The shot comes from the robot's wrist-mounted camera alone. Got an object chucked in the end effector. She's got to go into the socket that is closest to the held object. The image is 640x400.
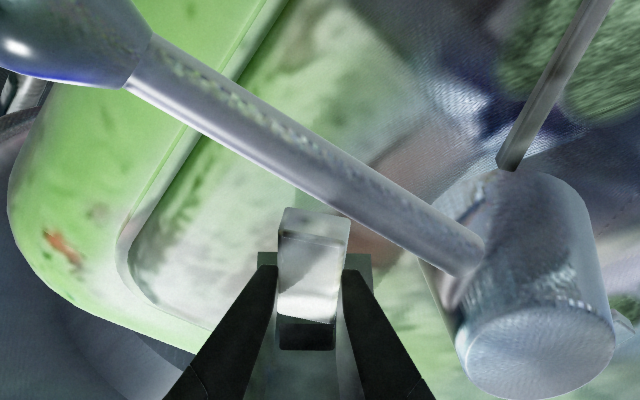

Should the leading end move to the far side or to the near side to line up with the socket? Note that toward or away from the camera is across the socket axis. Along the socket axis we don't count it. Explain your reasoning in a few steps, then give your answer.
Leading end at (307, 308), socket at (306, 336)
Gap along the axis ≈ 25.3 mm
Pushed straight in, it lands at (304, 357)
Its miss has a component of 20.3 px to the near side
Scale that way ≈ 3.34 px/mm
Offset = 20.3 / 3.34 = 6.1 mm
Final answer: far side

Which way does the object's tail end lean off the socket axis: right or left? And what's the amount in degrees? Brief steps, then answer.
Leading end at (307, 308)
30 mm back along its center line: (313, 234)
If it were straight, that would be at (312, 232)
The difference has a component of 1.1 px right
At about 4.88 px/mm, that's 1.1 / 4.88 = 0.2 mm
Its tail end leans asin(0.2 / 30) = 0° that way
Final answer: 0°

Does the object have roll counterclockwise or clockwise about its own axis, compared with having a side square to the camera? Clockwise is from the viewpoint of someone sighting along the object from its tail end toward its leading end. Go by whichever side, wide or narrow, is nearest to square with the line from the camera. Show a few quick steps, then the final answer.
Across its leading end, its midline runs from (279, 302) to (336, 314)
Square to the camera, that would run from (278, 305) to (336, 310)
So it's rolled about 8° clockwise
Final answer: clockwise

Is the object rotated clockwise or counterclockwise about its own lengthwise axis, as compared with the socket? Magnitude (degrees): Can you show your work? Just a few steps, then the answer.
Across its leading end, its midline runs from (279, 302) to (336, 314)
Matched to the socket, that would run from (278, 307) to (336, 308)
So it's rolled about 12° clockwise
Final answer: clockwise, 12°

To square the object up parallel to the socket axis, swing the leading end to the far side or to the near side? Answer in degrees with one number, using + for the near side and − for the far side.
1

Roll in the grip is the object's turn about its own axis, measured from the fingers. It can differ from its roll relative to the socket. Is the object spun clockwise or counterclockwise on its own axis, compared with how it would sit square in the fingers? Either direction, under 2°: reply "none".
clockwise

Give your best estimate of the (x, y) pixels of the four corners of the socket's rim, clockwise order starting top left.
(279, 323), (334, 324), (335, 350), (278, 350)

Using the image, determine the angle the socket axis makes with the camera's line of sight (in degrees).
28°

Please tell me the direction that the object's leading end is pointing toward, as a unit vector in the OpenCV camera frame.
[-0.06, 0.63, 0.77]

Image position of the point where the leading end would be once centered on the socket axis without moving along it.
(310, 286)

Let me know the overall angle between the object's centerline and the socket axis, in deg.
1°
